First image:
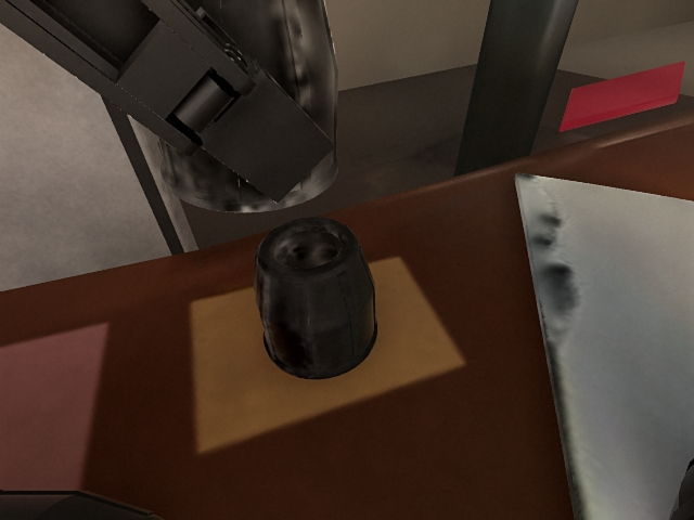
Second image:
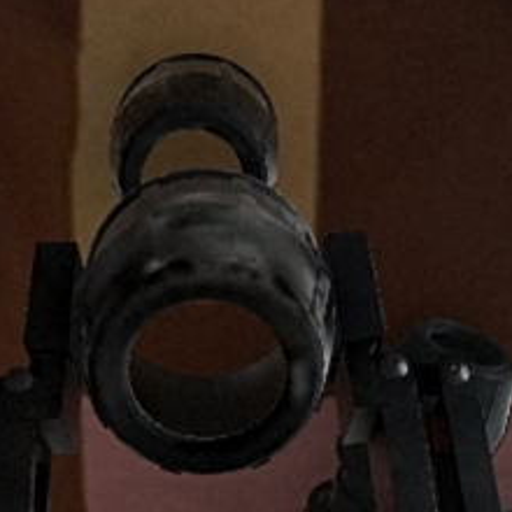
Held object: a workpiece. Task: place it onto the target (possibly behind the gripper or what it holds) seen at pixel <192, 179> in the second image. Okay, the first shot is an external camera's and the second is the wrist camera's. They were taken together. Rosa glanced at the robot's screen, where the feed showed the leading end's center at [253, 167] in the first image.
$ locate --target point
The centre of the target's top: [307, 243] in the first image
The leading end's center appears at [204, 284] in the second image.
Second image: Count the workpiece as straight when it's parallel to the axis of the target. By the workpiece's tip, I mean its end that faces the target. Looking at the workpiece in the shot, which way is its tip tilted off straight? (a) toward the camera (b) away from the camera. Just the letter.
b

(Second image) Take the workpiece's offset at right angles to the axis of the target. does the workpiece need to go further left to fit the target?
yes

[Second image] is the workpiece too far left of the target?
no

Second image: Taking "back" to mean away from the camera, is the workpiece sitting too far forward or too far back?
too far back

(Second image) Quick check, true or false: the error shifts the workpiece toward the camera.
False
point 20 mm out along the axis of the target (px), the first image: [299, 193]
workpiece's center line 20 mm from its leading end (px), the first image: [245, 92]
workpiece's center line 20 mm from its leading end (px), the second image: [205, 318]
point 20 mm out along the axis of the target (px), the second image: [191, 206]
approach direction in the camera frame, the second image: [-0.04, -0.19, 0.98]
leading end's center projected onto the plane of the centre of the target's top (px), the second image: [204, 228]
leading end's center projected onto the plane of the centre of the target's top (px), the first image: [274, 257]

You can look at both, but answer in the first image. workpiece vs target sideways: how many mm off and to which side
12 mm, left
